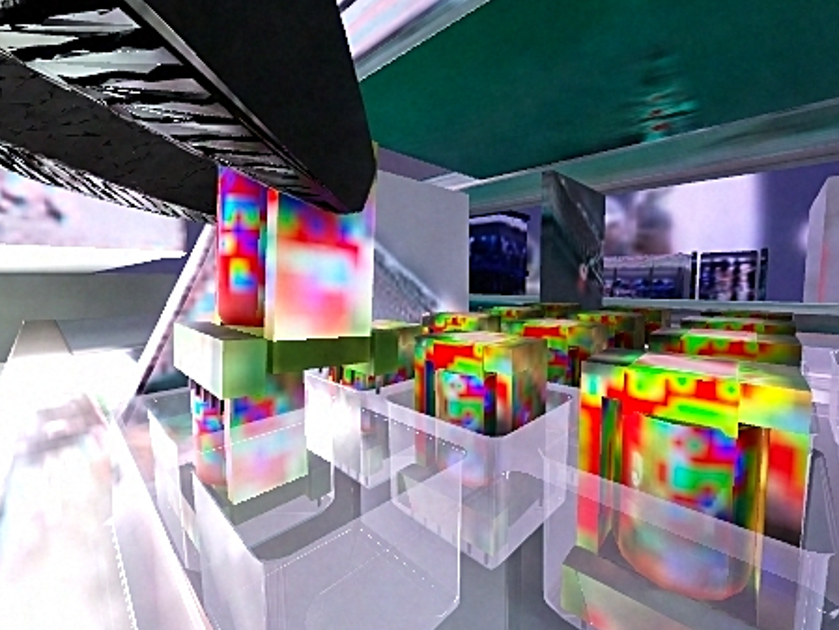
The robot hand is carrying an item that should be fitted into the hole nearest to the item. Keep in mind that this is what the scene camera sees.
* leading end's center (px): (286, 391)
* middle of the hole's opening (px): (328, 454)
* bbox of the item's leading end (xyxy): [187, 372, 380, 424]
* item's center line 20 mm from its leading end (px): (289, 299)
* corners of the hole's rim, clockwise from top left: (182, 455), (356, 404), (473, 452), (263, 568)
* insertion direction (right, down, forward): [0.01, 1.00, 0.08]
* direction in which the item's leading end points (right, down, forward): [-0.05, 1.00, 0.04]
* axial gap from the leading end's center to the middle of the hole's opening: 10.2 mm
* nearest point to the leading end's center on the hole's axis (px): (326, 403)
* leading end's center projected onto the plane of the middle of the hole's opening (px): (288, 437)
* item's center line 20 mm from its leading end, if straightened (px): (282, 299)

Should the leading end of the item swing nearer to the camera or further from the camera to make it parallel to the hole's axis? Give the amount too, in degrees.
further, 1°

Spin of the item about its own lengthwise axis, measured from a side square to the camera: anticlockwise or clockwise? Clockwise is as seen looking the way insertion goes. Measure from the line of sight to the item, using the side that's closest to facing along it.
anticlockwise

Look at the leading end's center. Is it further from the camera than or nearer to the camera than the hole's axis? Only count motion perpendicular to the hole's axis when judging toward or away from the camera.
further

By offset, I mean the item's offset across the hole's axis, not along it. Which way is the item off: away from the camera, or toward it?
away

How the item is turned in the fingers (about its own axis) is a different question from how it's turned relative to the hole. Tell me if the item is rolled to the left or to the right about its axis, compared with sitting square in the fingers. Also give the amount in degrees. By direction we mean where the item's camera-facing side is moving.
left, 1°

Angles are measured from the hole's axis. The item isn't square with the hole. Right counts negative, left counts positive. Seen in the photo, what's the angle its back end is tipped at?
-4°

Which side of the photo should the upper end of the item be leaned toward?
The left.

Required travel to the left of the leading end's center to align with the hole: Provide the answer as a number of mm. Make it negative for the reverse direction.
-7.6

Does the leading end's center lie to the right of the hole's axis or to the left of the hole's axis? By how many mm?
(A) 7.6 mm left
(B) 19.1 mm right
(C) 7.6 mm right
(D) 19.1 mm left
A
